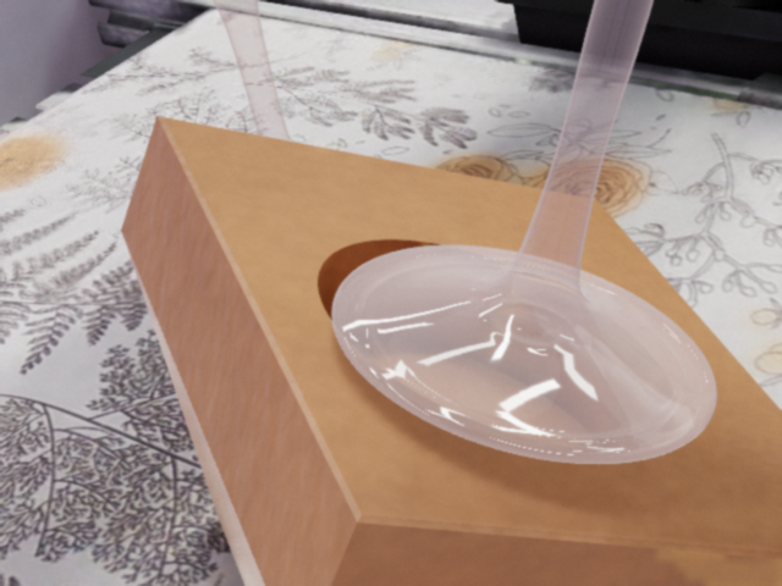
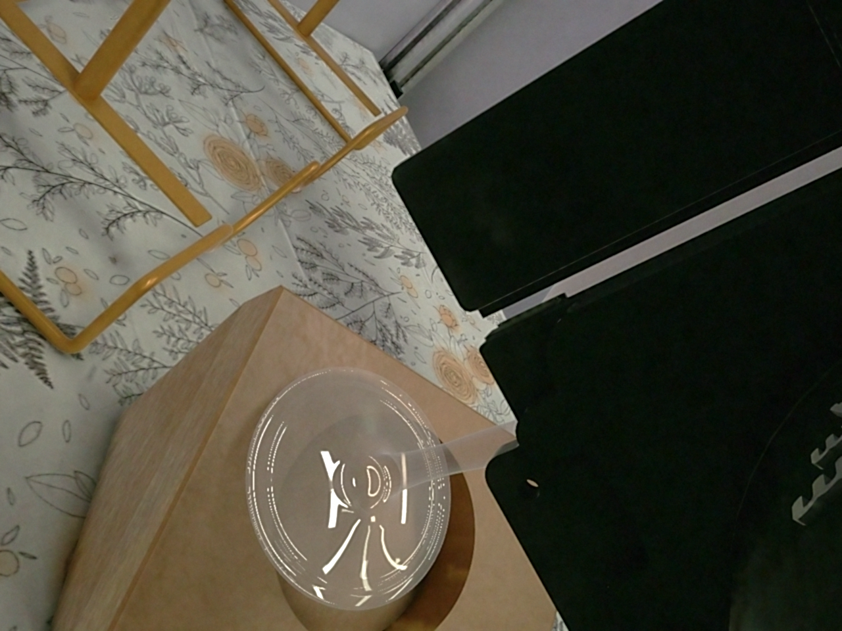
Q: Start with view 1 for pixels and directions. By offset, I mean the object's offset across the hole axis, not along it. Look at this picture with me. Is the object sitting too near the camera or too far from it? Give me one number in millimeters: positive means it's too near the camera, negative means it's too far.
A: +19.4 mm

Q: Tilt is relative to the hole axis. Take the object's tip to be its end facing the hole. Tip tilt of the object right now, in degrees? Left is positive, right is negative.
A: -7°

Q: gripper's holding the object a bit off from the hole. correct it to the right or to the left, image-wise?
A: to the left

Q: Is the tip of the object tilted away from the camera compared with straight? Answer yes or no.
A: yes
